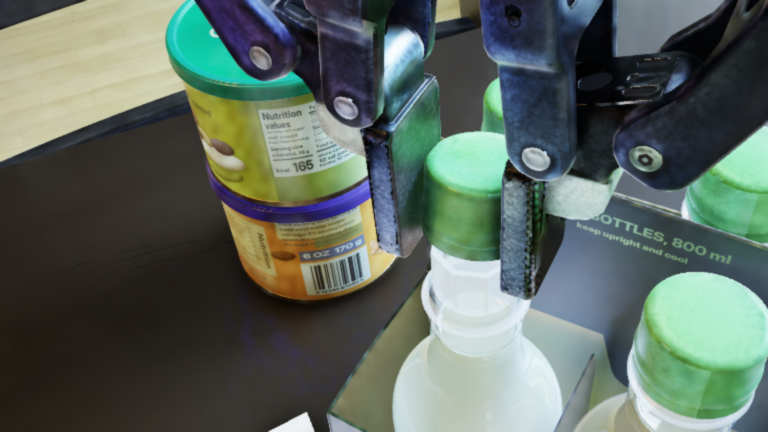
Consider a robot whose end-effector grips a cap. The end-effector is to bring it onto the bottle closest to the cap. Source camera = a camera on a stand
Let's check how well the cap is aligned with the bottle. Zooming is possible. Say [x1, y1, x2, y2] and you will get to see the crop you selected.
[380, 130, 560, 310]
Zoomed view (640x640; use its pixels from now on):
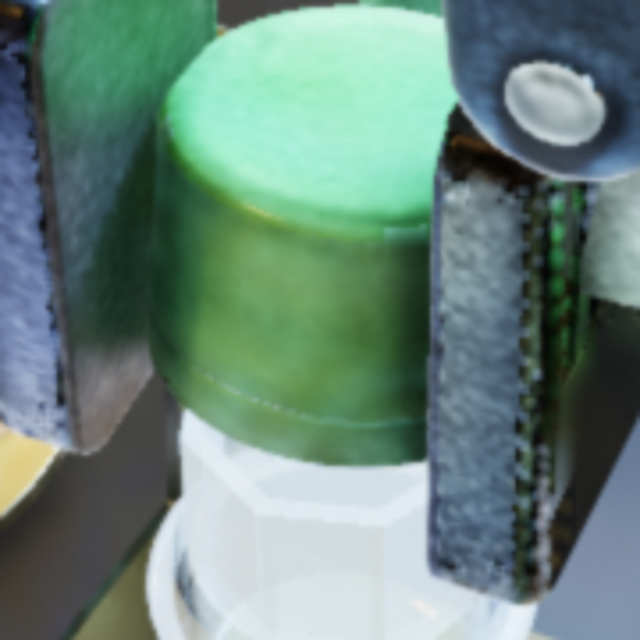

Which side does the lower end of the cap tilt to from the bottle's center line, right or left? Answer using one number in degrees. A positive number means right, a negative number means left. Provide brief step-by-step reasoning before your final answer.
Lower end at (348, 335)
10 mm back along its center line: (357, 209)
If it were straight, that would be at (347, 224)
The difference has a component of 9.5 px right
At about 16.37 px/mm, that's 9.5 / 16.37 = 0.6 mm
Its tail end leans asin(0.6 / 10) = 3° that way, so its lower end points left
=> -3

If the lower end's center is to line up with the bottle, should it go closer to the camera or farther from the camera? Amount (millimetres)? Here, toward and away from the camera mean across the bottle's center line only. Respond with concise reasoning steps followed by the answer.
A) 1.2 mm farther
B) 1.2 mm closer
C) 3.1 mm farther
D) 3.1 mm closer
Lower end at (348, 335), bottle at (339, 405)
Gap along the axis ≈ 3.1 mm
Pushed straight on, it lands at (348, 368)
Its miss has a component of 36.3 px farther from the camera
Scale that way ≈ 11.55 px/mm
Offset = 36.3 / 11.55 = 3.1 mm
=> D

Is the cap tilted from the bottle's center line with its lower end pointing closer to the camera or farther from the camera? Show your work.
Lower end at (348, 335)
10 mm back along its center line: (357, 209)
If it were straight, that would be at (347, 224)
The difference has a component of 15.8 px farther from the camera
At about 11.41 px/mm, that's 15.8 / 11.41 = 1.4 mm
Its tail end leans asin(1.4 / 10) = 8° that way, so its lower end points closer to the camera
=> closer
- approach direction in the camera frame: [0.08, 0.69, 0.72]
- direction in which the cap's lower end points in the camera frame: [0.02, 0.78, 0.62]
